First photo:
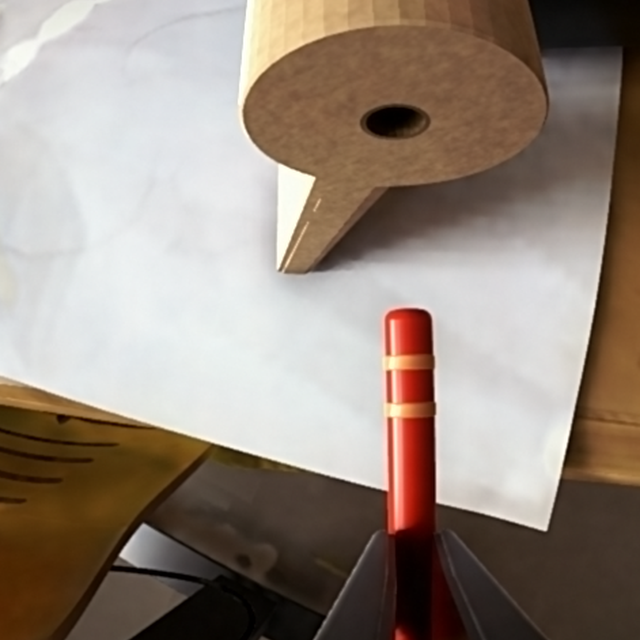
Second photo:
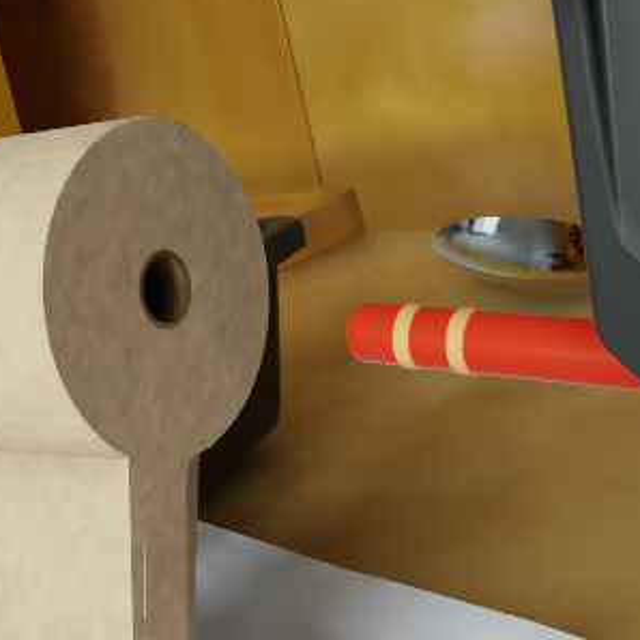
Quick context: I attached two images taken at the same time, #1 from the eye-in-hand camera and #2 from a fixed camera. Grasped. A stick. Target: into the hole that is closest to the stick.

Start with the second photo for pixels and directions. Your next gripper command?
Swing the stick's tail end 5 degrees toward the top of the picture, pivoting on its leading end. Move the stick 6.0 mm toward the top of the picture and 2.7 mm to the near side. Then push it straight in.
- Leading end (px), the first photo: (407, 309)
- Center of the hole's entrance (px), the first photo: (395, 122)
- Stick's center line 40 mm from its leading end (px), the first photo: (412, 574)
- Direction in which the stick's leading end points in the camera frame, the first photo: [-0.03, -1.00, -0.04]
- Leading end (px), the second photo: (357, 330)
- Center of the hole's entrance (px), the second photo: (165, 289)
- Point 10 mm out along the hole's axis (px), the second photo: (224, 286)
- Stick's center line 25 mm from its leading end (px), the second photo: (556, 348)
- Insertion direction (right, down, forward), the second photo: [-0.73, 0.07, 0.68]
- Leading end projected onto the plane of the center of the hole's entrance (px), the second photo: (180, 333)
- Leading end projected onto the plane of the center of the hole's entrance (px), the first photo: (400, 143)

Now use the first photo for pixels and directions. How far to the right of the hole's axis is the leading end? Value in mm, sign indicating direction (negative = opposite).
+0.6

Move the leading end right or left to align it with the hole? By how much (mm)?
Left, 0.6 mm
